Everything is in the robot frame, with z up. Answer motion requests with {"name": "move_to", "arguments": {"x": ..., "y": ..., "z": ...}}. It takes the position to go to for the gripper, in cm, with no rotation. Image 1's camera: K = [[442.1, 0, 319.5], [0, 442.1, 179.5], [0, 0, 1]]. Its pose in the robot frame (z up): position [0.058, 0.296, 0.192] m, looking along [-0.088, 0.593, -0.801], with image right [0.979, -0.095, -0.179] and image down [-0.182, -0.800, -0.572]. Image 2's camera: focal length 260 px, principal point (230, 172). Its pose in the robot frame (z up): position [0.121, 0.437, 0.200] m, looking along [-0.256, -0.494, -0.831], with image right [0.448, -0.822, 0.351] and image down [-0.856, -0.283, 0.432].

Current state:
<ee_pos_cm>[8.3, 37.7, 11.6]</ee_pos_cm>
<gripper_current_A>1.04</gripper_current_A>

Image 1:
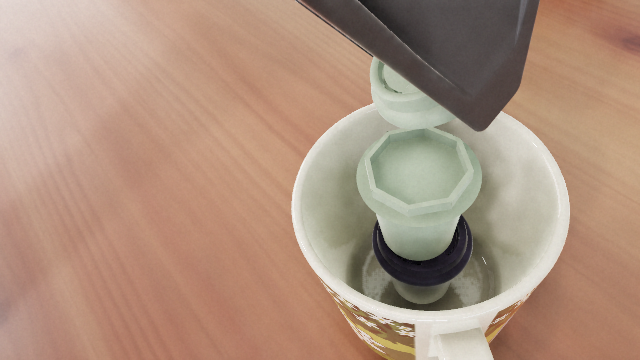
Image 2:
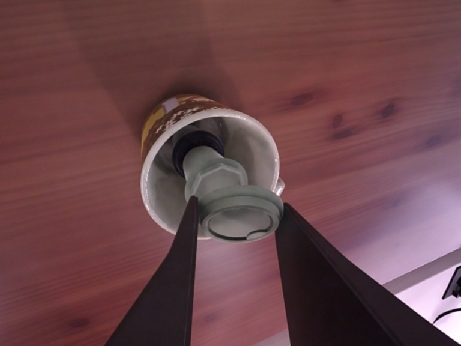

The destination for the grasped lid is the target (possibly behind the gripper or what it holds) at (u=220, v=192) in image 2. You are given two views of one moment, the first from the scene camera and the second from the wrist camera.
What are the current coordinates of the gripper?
[8.3, 37.7, 11.6]
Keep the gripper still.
{"name": "move_to", "arguments": {"x": 8.3, "y": 37.7, "z": 11.6}}
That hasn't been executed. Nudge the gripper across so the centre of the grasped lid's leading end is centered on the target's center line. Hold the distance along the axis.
{"name": "move_to", "arguments": {"x": 7.6, "y": 37.1, "z": 11.6}}
